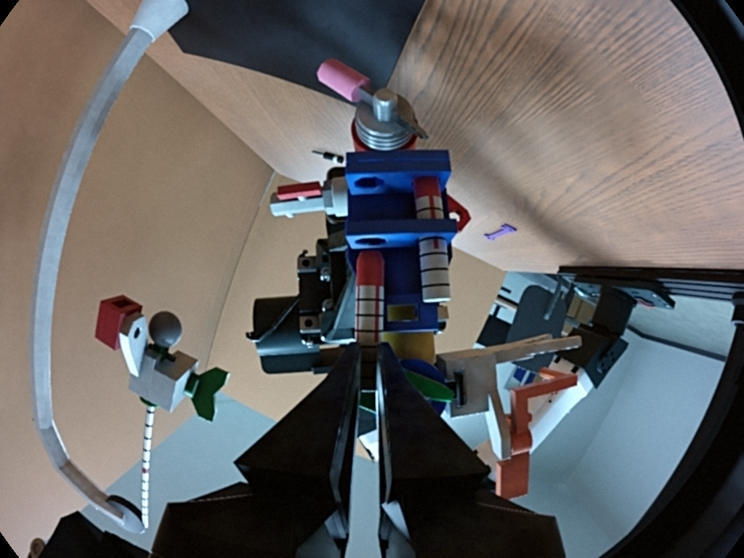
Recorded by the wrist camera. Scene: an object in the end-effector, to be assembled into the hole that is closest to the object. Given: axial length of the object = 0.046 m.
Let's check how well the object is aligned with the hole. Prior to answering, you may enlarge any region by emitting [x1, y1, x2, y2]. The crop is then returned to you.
[260, 210, 430, 380]
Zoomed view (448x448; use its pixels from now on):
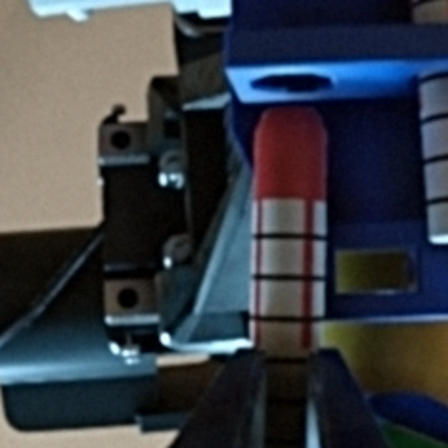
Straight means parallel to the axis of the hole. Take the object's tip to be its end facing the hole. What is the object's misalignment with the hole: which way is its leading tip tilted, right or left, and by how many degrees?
Right, 3.5 degrees
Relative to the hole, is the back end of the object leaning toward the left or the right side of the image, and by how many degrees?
Toward the left side, 3.5 degrees
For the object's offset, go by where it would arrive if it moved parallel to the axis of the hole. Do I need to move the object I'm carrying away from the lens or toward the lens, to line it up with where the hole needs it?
I need to move it toward the lens.
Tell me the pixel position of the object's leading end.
(291, 110)
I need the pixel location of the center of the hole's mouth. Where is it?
(292, 82)
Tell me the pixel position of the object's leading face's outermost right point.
(321, 111)
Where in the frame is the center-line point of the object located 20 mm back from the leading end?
(288, 267)
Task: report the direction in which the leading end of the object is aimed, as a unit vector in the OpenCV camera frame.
[0.02, -0.99, 0.13]
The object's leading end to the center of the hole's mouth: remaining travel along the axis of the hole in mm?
2.9 mm
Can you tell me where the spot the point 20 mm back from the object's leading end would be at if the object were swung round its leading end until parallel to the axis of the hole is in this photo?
(298, 266)
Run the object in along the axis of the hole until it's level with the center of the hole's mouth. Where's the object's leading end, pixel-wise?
(290, 88)
